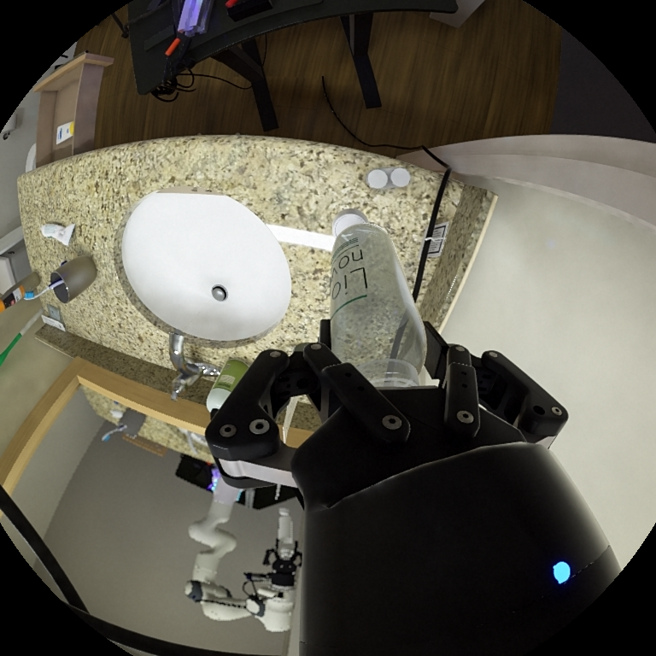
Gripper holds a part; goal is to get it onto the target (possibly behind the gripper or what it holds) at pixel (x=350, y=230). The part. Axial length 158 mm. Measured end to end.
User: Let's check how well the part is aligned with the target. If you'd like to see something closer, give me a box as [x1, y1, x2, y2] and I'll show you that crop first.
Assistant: [280, 200, 470, 390]
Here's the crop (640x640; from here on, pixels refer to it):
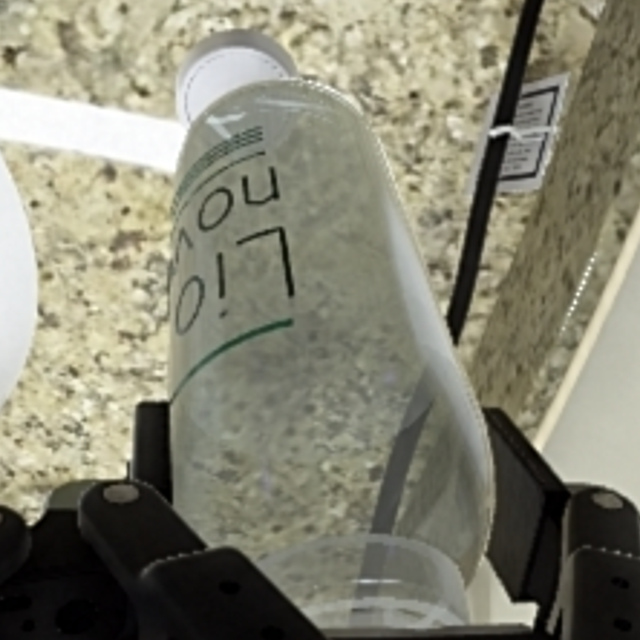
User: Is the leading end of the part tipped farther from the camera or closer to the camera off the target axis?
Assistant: closer
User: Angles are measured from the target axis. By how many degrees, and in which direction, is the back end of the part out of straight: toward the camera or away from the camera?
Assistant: 15°, away from the camera
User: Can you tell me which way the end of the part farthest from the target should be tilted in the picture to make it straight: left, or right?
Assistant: Left
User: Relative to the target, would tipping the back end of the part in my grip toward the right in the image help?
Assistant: No
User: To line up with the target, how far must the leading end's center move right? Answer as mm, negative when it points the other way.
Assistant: -9.7
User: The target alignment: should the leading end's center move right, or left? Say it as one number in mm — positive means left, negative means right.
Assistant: +9.7
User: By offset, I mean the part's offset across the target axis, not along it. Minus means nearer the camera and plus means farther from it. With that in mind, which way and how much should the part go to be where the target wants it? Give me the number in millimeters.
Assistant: -15.8 mm
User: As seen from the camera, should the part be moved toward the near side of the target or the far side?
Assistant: near
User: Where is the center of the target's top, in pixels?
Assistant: (238, 103)
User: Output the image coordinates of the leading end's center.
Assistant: (279, 165)
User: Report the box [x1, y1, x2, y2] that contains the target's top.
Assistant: [178, 46, 298, 159]
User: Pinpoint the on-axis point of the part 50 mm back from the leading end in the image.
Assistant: (298, 281)
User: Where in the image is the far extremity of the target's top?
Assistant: (243, 160)
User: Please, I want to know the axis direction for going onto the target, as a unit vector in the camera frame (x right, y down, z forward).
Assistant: [0.08, -0.57, 0.82]
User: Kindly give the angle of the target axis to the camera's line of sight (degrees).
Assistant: 13°
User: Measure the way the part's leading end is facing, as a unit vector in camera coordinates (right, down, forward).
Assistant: [0.01, -0.75, 0.66]
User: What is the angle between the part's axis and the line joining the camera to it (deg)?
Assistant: 32°
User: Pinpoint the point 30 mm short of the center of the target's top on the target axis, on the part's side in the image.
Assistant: (238, 131)
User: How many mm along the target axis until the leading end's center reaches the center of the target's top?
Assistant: Can't tell exactly from nearly end-on: roughly 0 to 22 mm. A side view would help.
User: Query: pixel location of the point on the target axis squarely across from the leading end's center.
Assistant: (238, 111)
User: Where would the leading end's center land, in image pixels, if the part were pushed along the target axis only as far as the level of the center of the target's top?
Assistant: (277, 155)
